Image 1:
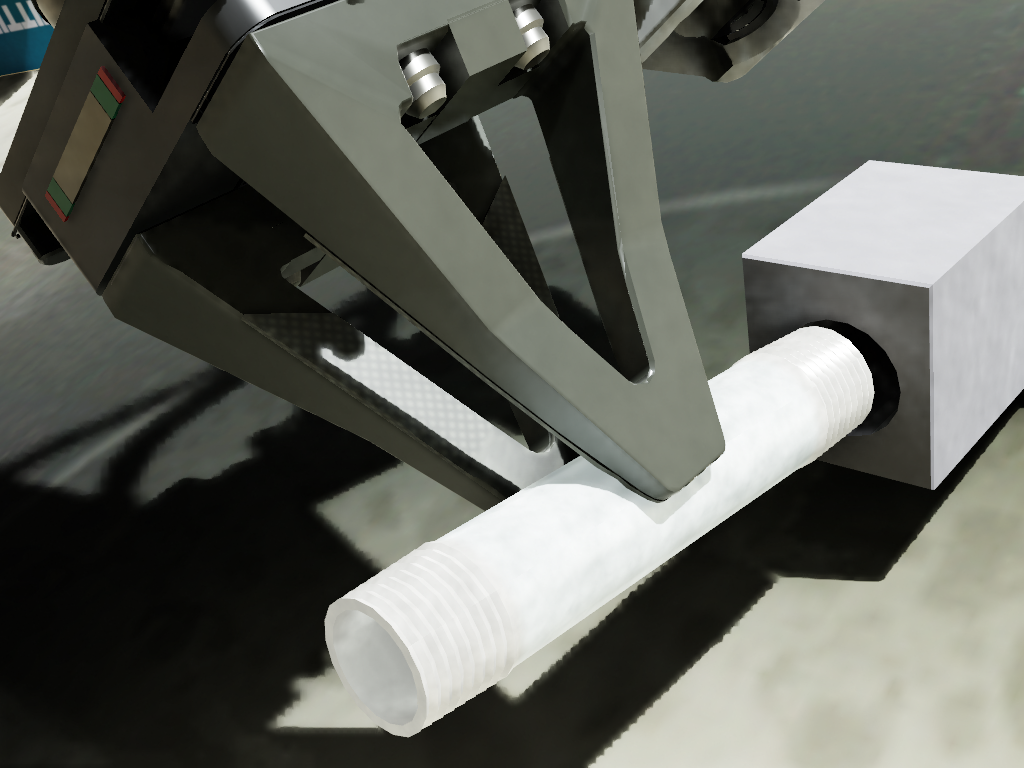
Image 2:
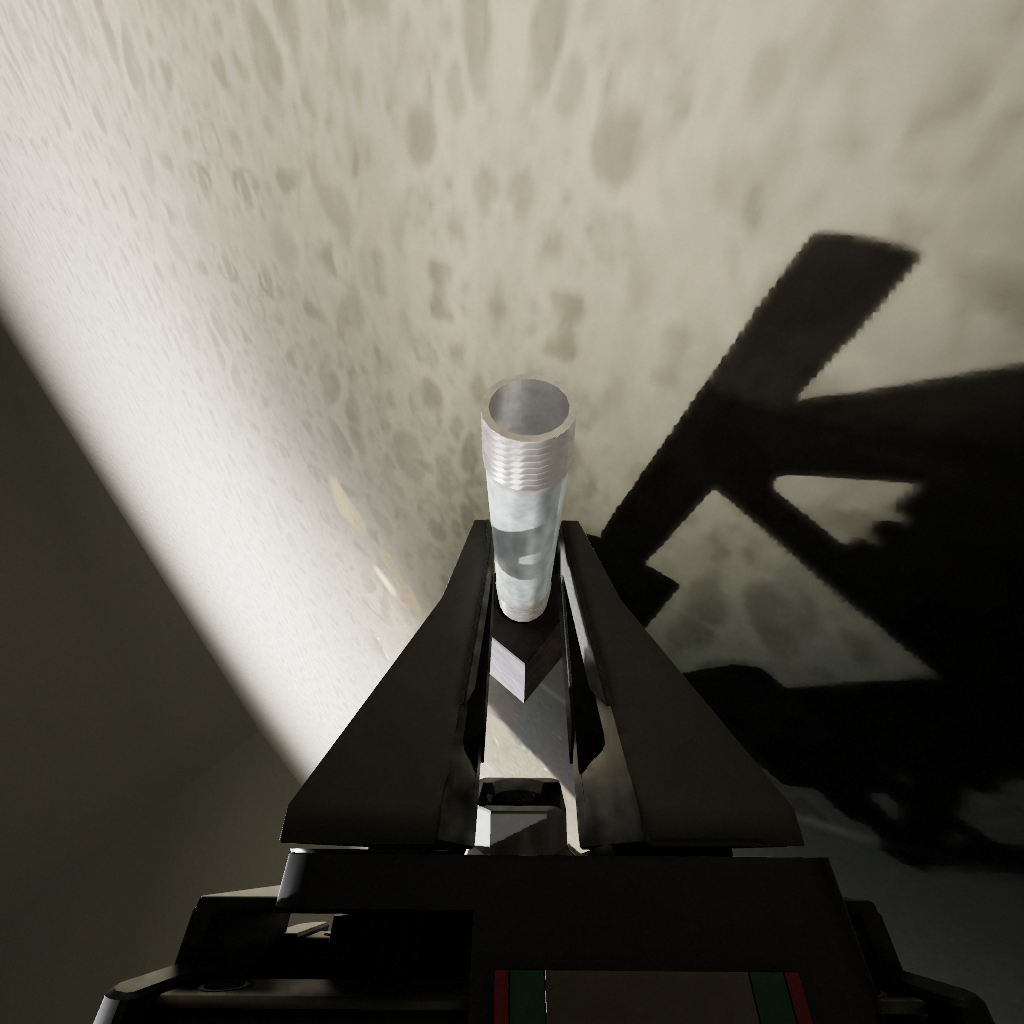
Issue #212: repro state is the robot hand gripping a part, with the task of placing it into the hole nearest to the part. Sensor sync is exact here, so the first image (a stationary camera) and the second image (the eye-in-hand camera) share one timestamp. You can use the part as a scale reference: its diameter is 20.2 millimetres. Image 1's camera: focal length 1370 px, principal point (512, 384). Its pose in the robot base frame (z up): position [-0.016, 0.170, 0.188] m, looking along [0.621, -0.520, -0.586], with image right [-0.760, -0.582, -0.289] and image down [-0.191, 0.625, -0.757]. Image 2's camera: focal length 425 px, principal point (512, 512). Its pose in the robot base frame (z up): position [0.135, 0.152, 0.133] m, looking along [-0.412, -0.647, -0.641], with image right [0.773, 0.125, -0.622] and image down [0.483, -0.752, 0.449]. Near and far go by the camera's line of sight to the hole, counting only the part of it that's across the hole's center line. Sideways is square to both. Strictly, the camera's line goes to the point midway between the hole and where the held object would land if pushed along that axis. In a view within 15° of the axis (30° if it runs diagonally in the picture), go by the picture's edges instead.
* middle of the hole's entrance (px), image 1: (839, 378)
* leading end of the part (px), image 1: (823, 379)
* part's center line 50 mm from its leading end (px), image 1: (631, 502)
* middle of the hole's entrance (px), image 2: (521, 598)
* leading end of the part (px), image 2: (523, 598)
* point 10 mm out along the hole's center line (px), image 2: (522, 585)
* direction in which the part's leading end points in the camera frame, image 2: [0.01, 0.55, 0.84]
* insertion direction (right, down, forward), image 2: [0.01, 0.64, 0.77]
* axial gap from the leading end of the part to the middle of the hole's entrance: 3 mm
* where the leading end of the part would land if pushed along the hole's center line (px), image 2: (523, 601)
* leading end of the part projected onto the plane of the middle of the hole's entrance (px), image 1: (831, 372)
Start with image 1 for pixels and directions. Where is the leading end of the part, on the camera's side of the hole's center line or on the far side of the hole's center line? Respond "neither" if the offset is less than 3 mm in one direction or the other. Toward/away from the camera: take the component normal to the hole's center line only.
neither
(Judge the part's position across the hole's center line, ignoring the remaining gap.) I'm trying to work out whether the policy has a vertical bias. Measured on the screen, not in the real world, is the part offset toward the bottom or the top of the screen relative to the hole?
Top
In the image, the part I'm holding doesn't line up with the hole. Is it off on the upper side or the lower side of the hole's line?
upper
